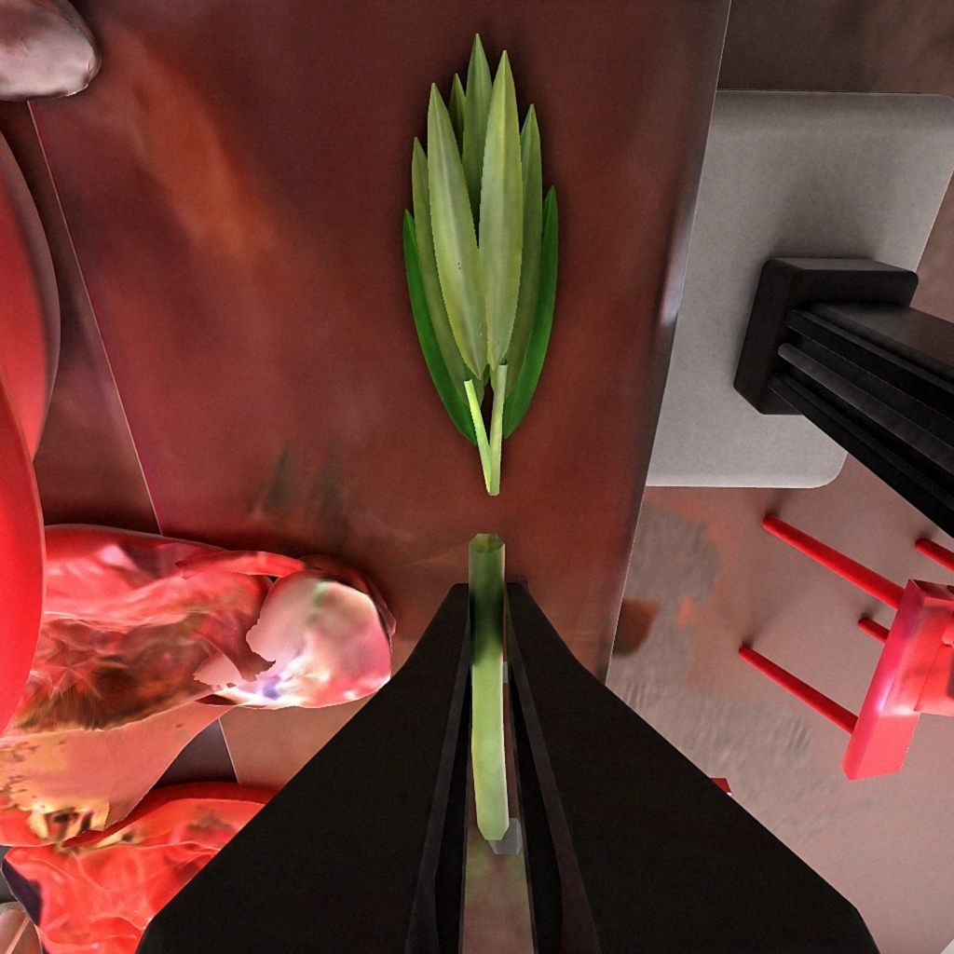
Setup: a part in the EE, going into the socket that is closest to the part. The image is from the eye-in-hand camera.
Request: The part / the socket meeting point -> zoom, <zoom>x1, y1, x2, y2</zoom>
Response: <zoom>400, 710, 580, 890</zoom>
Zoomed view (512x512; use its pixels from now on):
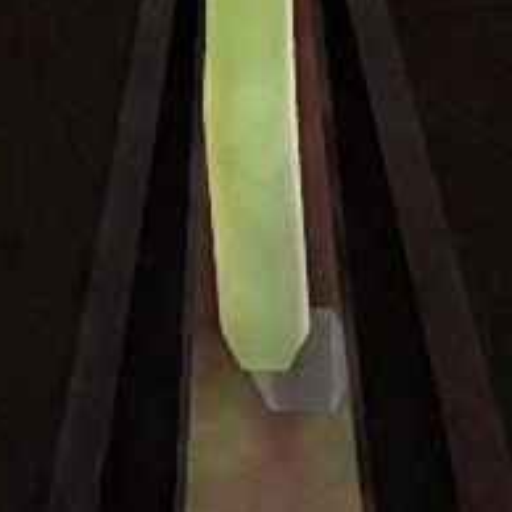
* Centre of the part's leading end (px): (265, 330)
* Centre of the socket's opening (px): (301, 358)
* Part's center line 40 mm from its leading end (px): (258, 44)
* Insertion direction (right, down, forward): [0.04, 0.87, 0.50]
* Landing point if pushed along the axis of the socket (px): (267, 376)
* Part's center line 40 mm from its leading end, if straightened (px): (254, 38)
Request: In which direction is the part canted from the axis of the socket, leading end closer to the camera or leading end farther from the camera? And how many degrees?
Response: Farther, 1°
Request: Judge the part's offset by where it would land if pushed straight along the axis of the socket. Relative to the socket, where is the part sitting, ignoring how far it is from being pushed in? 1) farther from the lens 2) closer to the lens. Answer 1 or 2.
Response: 2
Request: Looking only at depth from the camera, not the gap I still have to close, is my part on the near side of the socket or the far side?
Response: It's on the near side.
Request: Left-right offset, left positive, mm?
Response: 3.3 mm
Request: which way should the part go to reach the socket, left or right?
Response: right
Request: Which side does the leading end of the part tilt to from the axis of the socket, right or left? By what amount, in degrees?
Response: 0°
